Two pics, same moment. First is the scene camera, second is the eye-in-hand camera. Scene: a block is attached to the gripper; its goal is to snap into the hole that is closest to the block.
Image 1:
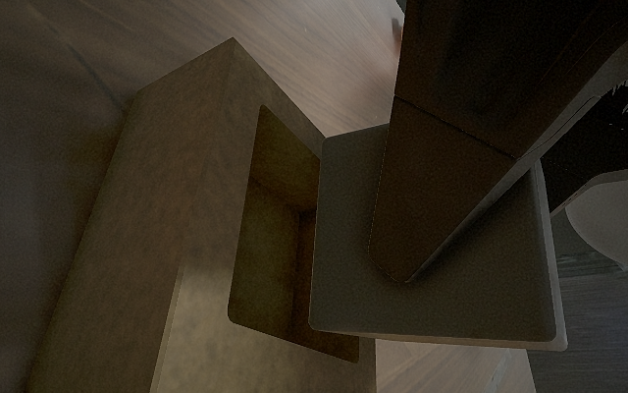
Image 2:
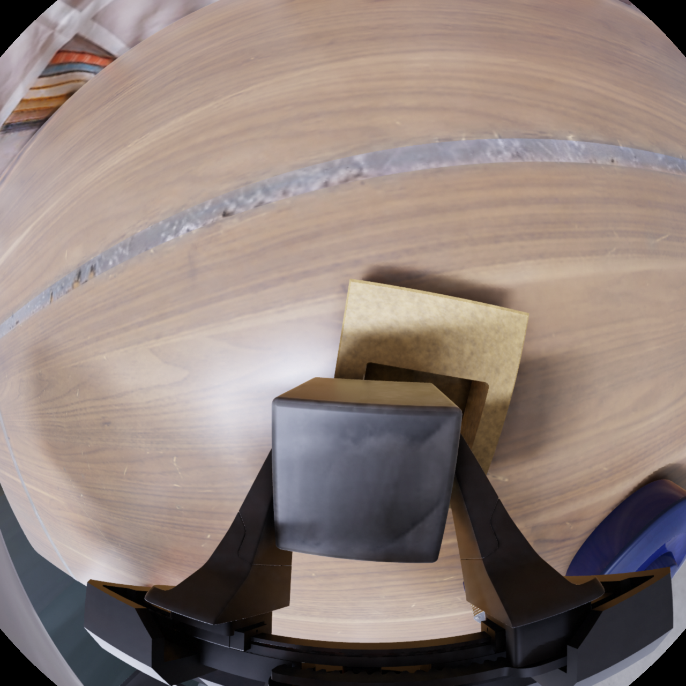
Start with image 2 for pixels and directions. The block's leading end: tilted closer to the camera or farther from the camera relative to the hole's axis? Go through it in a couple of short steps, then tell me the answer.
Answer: Leading end at [369, 438]
50 mm back along its center line: [361, 488]
If it were straight, that would be at [360, 503]
The difference has a component of 14.0 px closer to the camera
At about 2.63 px/mm, that's 14.0 / 2.63 = 5.3 mm
Its rear end leans asin(5.3 / 50) = 6° that way, so its leading end points farther from the camera
Final answer: Farther

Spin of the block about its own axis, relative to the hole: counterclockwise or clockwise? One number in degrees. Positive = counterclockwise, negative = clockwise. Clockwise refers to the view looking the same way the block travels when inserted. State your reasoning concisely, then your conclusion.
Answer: Across its leading end, its midline runs from [311, 433] to [428, 440]
Matched to the hole, that would run from [312, 426] to [427, 448]
So it's rolled about 8° counterclockwise
Final answer: +8

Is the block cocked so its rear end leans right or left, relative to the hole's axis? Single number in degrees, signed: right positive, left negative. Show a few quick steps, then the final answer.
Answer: Leading end at [369, 438]
50 mm back along its center line: [361, 488]
If it were straight, that would be at [360, 503]
The difference has a component of 1.9 px right
At about 3.31 px/mm, that's 1.9 / 3.31 = 0.6 mm
Its rear end leans asin(0.6 / 50) = 1° that way, so its leading end points left
Final answer: +1
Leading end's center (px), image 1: [357, 247]
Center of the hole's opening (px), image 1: [312, 240]
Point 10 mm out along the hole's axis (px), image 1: [343, 233]
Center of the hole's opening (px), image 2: [416, 432]
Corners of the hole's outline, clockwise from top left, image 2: [365, 361], [490, 382], [457, 490], [344, 474]
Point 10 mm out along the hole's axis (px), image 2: [418, 441]
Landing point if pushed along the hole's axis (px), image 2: [370, 435]
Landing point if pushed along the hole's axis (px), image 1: [347, 249]
